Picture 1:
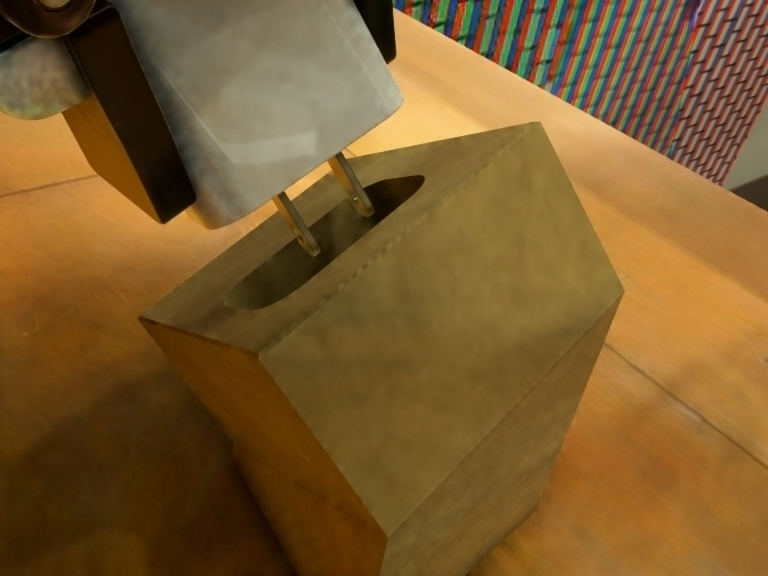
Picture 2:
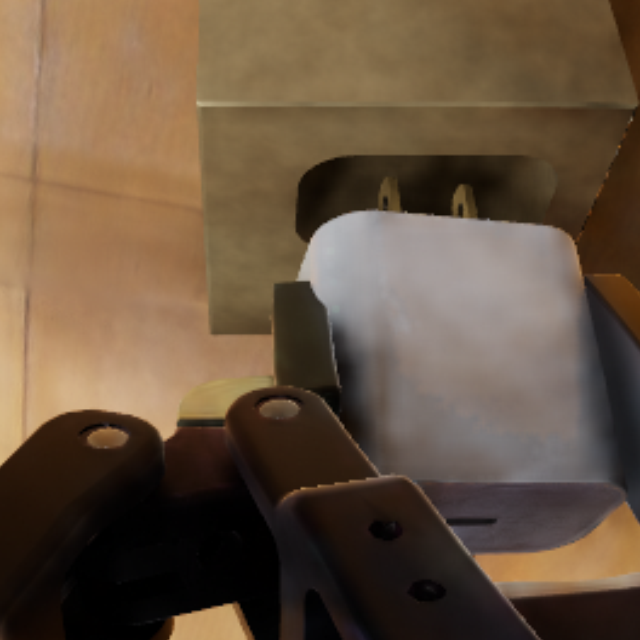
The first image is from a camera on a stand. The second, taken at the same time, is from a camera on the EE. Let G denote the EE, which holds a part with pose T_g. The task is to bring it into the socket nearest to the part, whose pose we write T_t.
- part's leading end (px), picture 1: (341, 233)
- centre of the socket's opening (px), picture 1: (323, 239)
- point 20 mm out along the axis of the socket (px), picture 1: (266, 150)
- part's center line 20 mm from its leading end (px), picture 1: (285, 141)
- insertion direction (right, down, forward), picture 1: [0.50, 0.79, 0.34]
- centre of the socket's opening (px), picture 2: (425, 206)
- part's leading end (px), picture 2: (424, 187)
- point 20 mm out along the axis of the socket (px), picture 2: (437, 310)
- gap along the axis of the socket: 0.4 mm
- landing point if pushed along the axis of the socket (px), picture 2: (423, 185)
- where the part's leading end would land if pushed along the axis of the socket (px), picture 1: (342, 235)
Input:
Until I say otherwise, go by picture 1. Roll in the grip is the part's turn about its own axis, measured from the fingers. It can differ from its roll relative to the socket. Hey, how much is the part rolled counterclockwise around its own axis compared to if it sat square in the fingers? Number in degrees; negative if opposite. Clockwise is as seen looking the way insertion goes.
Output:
-9
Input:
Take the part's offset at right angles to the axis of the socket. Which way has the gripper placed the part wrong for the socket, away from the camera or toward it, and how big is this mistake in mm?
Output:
Toward the camera, 5.3 mm.
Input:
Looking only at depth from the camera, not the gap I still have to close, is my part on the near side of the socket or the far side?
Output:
It's on the near side.
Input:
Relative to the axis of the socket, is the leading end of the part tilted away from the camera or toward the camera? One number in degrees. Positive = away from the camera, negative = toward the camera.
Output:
3
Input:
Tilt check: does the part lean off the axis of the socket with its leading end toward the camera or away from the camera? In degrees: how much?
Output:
away, 3°
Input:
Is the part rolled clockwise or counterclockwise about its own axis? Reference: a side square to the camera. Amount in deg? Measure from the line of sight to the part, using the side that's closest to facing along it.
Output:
counterclockwise, 15°
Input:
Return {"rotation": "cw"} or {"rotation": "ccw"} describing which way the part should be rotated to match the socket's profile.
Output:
{"rotation": "ccw"}
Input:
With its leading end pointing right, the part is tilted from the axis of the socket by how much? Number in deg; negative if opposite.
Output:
-1
